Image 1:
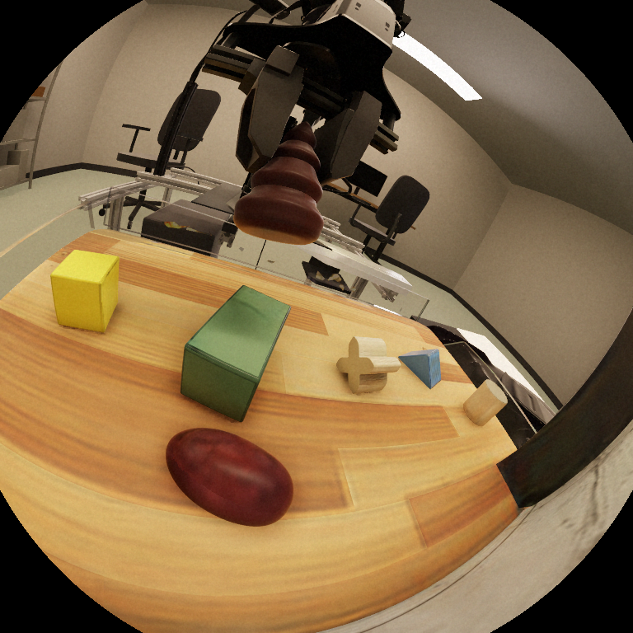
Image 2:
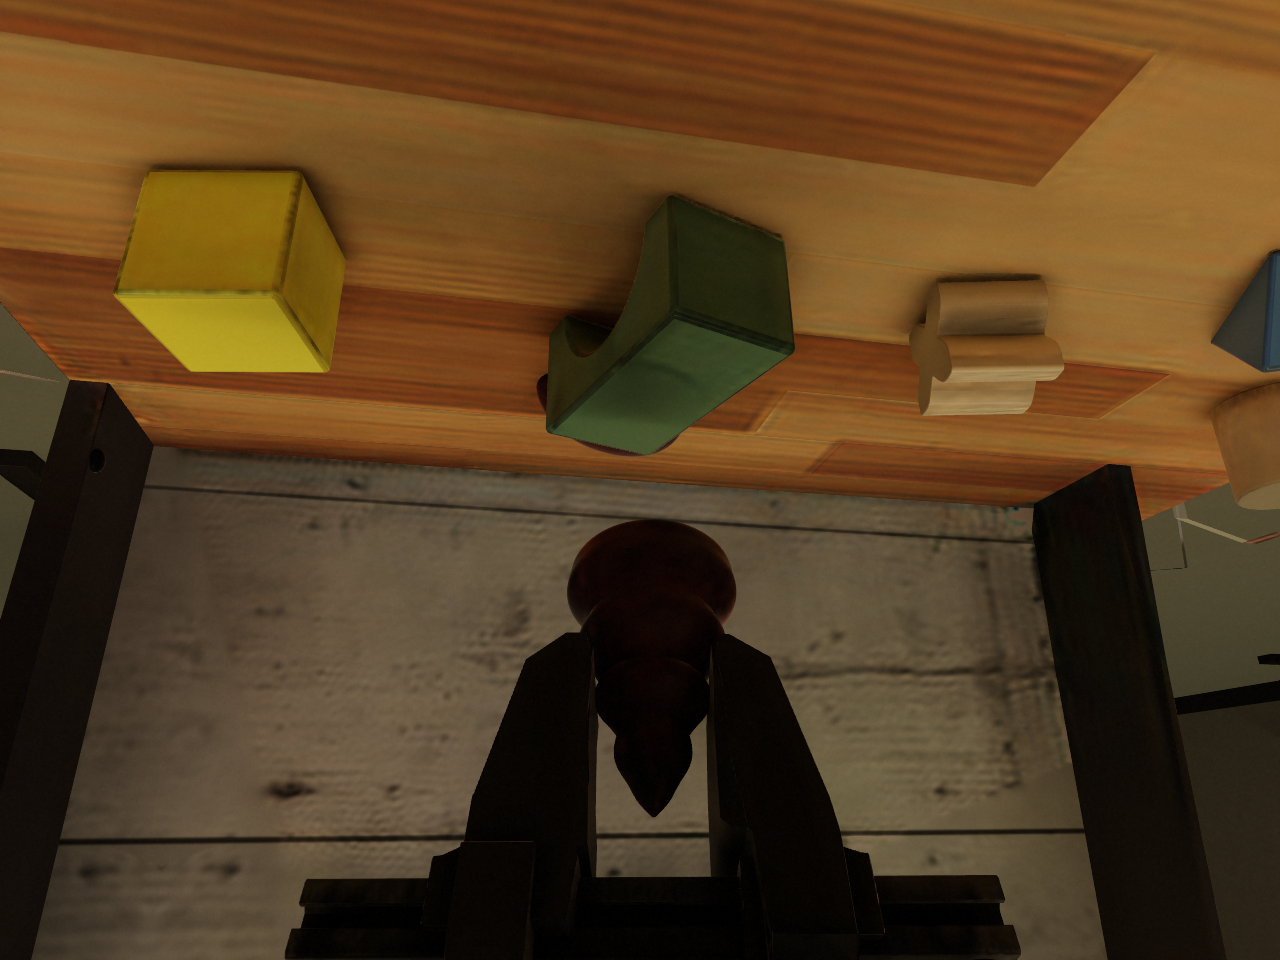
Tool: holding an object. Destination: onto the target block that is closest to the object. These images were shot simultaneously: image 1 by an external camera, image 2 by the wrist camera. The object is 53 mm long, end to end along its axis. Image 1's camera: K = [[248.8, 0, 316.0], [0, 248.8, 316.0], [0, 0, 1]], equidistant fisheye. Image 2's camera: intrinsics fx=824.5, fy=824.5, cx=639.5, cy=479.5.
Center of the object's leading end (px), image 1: (274, 236)
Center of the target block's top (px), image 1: (248, 321)
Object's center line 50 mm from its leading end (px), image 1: (304, 126)
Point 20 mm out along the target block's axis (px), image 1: (262, 281)
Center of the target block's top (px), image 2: (659, 397)
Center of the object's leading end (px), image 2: (651, 565)
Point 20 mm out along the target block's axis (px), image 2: (660, 480)
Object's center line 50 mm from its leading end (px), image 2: (653, 800)
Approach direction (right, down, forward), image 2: [-0.01, -0.93, 0.38]
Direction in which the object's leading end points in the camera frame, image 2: [0.00, -0.68, 0.73]
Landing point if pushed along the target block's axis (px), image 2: (649, 397)
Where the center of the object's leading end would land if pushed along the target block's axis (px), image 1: (243, 320)

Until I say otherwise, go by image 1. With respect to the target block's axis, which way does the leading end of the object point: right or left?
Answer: Right

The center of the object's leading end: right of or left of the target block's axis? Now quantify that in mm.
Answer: Left, 2 mm

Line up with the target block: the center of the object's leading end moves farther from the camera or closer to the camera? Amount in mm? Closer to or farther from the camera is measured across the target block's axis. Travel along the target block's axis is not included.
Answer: 0 mm

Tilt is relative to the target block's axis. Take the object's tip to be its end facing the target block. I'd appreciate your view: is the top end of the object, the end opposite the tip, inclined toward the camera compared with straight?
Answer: No

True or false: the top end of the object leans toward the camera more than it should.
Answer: False
